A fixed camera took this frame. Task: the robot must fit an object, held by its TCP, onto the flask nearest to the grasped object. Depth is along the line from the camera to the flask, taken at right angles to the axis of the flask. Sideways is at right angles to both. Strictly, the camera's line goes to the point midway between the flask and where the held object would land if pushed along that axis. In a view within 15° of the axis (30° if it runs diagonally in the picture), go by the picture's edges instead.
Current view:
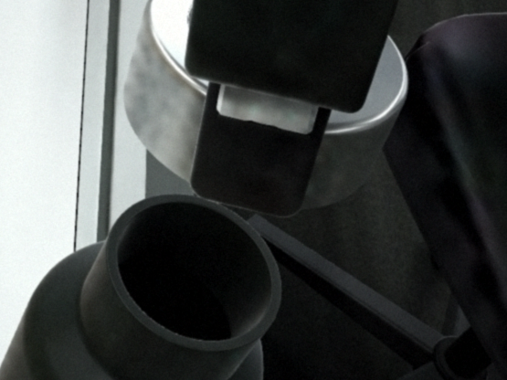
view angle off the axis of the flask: 39°
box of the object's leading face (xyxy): [122, 42, 372, 212]
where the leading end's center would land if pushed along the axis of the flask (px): (163, 264)
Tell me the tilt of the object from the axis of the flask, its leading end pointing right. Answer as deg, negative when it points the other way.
+8
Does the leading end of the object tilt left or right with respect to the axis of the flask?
right
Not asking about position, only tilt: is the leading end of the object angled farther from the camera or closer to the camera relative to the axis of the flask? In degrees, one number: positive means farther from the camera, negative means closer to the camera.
-6
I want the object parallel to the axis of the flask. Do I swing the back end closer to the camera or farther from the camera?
closer
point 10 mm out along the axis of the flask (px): (209, 246)
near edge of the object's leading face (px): (201, 191)
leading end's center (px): (249, 120)
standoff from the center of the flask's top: 58 mm
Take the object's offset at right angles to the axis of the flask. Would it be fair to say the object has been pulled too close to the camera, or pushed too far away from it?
pulled
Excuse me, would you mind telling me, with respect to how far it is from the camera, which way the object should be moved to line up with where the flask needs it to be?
Farther from the camera
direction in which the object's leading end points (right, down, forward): [-0.23, 0.70, 0.68]
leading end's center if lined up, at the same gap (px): (286, 126)
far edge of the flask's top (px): (231, 208)
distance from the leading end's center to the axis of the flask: 9 mm
